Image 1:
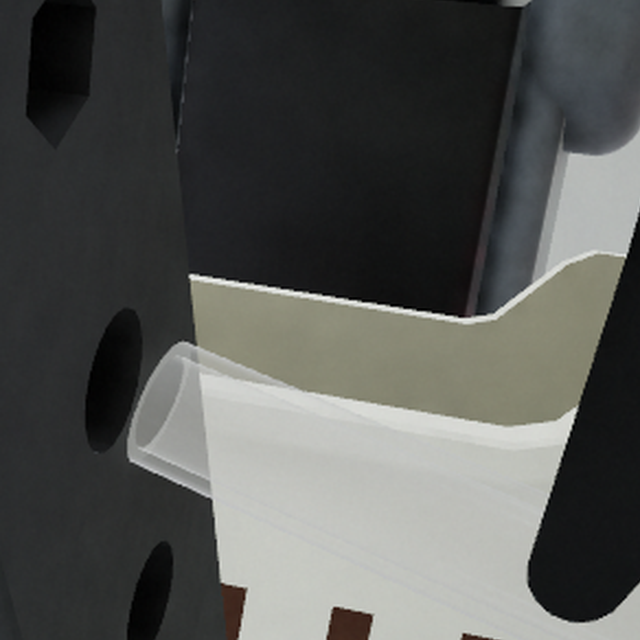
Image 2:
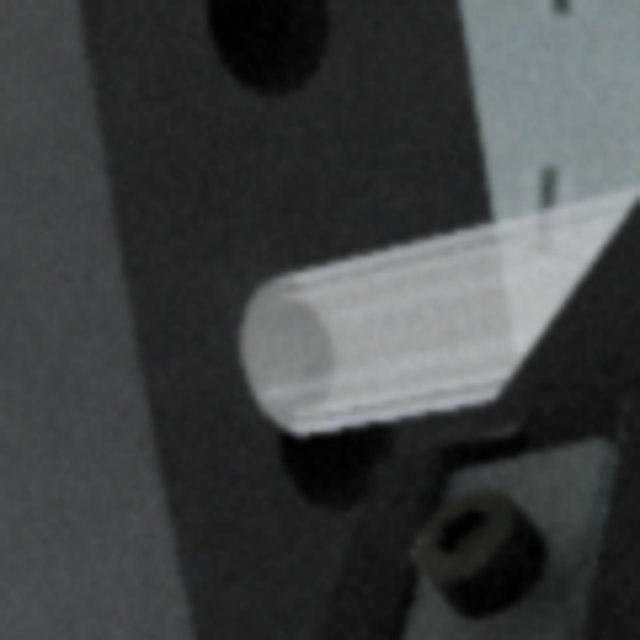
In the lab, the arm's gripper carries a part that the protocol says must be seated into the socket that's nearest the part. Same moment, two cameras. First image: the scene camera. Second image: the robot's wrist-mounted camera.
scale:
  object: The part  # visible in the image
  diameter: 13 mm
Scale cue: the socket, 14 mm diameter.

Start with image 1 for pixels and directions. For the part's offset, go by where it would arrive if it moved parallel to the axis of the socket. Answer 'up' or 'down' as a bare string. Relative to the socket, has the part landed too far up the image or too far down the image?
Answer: down
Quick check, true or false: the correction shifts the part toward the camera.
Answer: True
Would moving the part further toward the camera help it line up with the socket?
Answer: Yes
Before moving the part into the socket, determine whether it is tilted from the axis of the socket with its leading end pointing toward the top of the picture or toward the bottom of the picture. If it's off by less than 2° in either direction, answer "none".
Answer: Up
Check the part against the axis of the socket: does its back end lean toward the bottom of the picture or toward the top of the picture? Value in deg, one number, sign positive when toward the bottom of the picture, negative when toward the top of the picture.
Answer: 11
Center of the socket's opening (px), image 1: [114, 381]
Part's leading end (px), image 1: [159, 402]
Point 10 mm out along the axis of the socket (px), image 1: [216, 402]
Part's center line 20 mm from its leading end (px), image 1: [348, 484]
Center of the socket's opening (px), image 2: [339, 431]
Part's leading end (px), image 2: [295, 355]
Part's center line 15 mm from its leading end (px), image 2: [441, 323]
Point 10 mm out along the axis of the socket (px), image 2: [425, 435]
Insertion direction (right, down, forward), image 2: [-0.76, 0.06, 0.64]
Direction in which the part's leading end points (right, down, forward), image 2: [-0.82, 0.22, 0.53]
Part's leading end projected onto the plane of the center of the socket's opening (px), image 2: [280, 355]
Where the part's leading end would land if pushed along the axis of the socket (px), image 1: [142, 398]
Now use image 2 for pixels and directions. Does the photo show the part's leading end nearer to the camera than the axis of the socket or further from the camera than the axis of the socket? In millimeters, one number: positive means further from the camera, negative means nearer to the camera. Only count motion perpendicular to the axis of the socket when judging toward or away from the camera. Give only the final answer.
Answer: -7.0
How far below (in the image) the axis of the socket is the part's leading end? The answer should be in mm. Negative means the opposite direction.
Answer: -6.3
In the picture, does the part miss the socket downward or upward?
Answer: It misses upward in the picture.
